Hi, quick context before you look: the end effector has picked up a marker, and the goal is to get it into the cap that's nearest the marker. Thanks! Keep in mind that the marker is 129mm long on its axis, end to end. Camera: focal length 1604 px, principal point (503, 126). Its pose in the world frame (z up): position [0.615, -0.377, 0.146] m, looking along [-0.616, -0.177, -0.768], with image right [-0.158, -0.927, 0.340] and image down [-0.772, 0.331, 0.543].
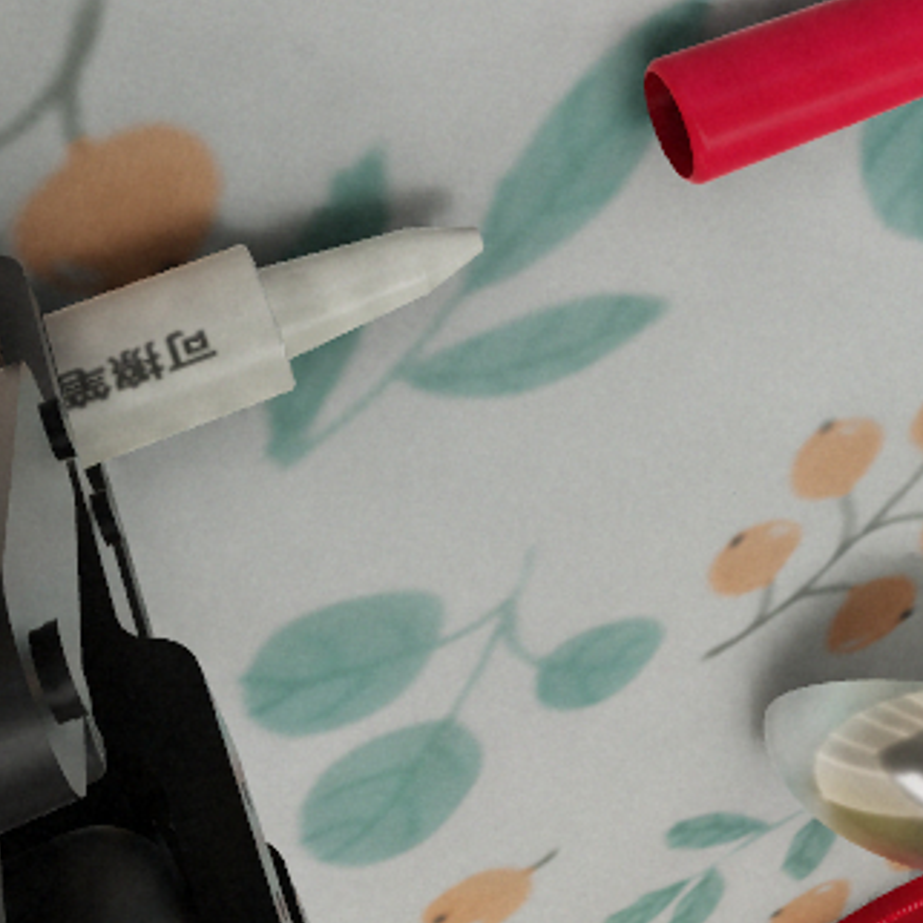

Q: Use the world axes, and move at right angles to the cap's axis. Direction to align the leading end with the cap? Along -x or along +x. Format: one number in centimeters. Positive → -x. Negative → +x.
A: -0.80

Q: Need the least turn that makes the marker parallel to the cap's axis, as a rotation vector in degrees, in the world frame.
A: [-2, 0, 2]

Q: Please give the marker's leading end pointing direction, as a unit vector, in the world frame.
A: [-0.03, -1.00, -0.04]

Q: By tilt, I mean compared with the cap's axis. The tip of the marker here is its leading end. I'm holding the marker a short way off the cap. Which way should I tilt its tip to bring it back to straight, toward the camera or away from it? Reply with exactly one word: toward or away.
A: toward

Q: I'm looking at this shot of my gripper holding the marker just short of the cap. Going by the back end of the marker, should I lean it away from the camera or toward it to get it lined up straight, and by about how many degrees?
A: Away from the camera, 3°

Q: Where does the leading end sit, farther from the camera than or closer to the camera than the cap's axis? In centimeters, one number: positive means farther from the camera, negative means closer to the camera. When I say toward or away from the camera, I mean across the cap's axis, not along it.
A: 0.67

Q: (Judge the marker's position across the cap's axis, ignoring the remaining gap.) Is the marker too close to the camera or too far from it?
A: Too far
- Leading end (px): (479, 237)
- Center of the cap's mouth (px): (668, 125)
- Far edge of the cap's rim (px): (654, 131)
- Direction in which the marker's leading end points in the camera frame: [0.92, -0.33, 0.22]
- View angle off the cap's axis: 74°

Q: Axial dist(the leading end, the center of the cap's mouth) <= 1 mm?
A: No
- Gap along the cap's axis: 2.45 cm
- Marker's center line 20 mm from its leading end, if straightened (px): (318, 297)
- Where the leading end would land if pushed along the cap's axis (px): (668, 167)
